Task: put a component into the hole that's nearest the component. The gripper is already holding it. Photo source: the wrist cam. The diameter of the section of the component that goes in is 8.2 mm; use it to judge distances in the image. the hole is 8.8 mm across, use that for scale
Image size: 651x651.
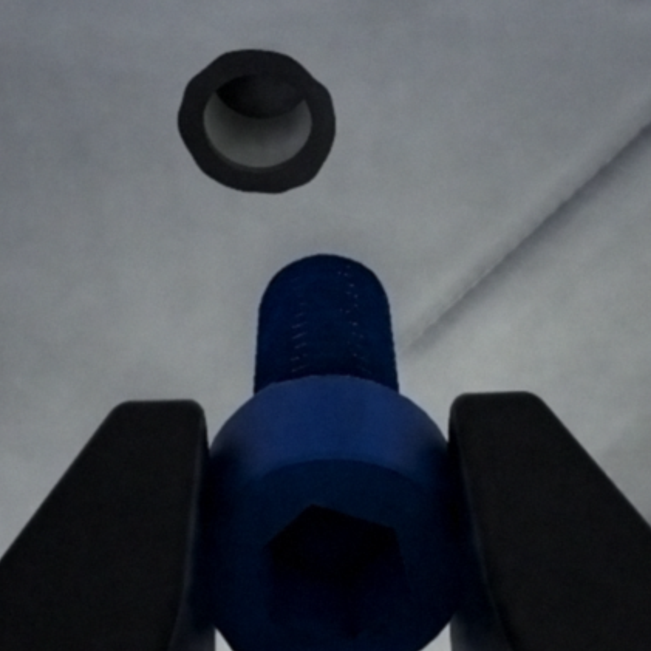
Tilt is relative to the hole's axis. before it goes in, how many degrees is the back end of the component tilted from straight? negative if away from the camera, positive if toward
+8°
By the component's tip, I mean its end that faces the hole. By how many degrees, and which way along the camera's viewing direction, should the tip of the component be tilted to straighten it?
8° toward the camera
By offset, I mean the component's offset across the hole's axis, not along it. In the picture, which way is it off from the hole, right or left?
right
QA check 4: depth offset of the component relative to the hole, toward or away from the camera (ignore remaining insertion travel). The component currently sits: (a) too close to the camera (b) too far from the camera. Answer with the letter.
a
